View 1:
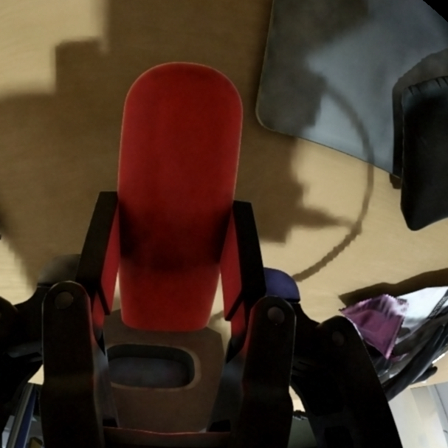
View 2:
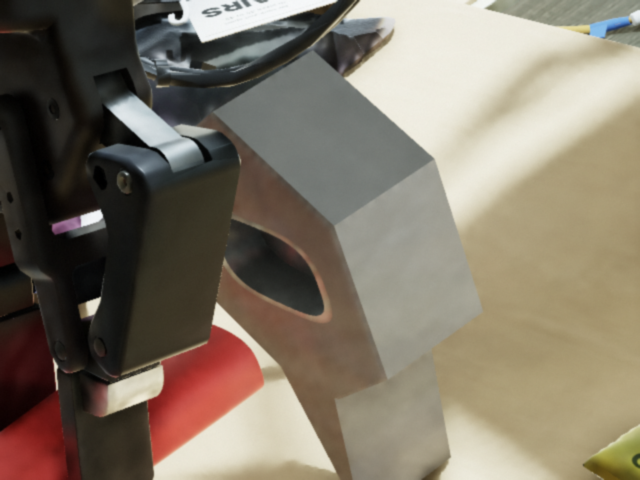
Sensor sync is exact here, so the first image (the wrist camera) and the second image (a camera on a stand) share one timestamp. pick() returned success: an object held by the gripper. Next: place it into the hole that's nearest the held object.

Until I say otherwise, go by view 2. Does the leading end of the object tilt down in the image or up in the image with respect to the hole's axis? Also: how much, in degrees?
up, 2 deg
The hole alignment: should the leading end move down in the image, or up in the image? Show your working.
Leading end at [214, 348], hole at [267, 265]
Gap along the axis ≈ 20.7 mm
Pushed straight in, it lands at [272, 309]
Its miss has a component of 38.9 px down in the image
Scale that way ≈ 3.67 px/mm
Offset = 38.9 / 3.67 = 10.6 mm
Answer: up
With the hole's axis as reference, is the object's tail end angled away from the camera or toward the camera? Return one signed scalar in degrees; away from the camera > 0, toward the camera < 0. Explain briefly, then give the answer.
Leading end at [214, 348]
50 mm back along its center line: [72, 451]
If it were straight, that would be at [66, 448]
The difference has a component of 3.7 px toward the camera
At about 1.07 px/mm, that's 3.7 / 1.07 = 3.5 mm
Its tail end leans asin(3.5 / 50) = 4° that way, so its leading end points away from the camera
Answer: -4
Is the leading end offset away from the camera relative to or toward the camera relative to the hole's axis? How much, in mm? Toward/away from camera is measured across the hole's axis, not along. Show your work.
View 2: leading end at [214, 348], hole at [267, 265]
View 1: leading end at [165, 315], hole at [148, 365]
Let g be the gap along the axis, d the offset away from view 2's camera, and s the offset downward in view 2
s ≈ 10.6 mm
In view 2 it looks 24.4 mm out along the axis: 0.92 g + 0.39 d = 24.4
In view 1 it looks 4.7 mm across the axis (right is positive): 0.8 d - 0.6 s = 4.7
Solving: g = 20.7 mm, d = 13.8 mm
Answer: away, 13.8 mm
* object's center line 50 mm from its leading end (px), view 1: [172, 224]
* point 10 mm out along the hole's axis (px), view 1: [150, 354]
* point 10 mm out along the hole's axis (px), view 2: [238, 284]
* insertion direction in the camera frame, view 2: [0.76, -0.50, 0.42]
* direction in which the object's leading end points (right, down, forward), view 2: [0.71, -0.51, 0.48]
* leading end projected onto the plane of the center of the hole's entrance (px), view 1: [160, 340]
